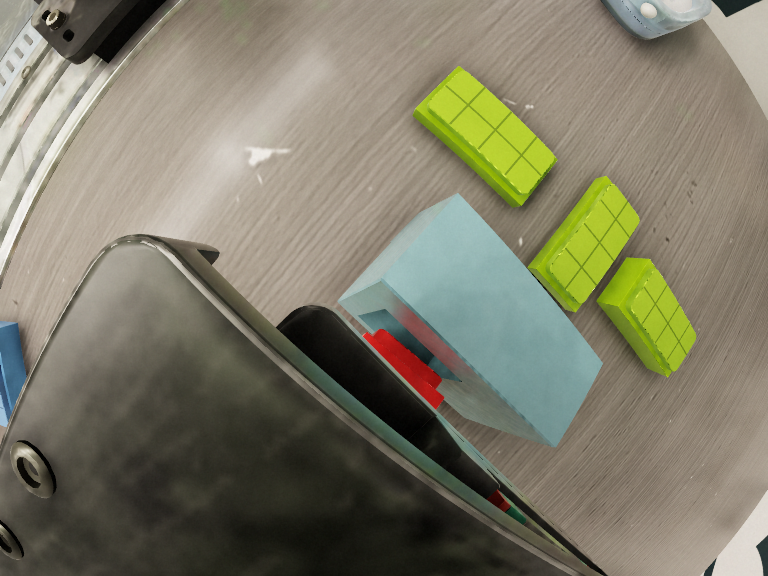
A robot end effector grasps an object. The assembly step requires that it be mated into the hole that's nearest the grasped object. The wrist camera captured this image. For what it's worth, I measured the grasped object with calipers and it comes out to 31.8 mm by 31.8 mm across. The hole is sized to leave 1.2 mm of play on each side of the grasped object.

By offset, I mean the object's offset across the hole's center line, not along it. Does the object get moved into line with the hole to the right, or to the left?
left
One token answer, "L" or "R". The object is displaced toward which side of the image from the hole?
R
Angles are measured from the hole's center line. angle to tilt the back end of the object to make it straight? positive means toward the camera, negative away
-2°
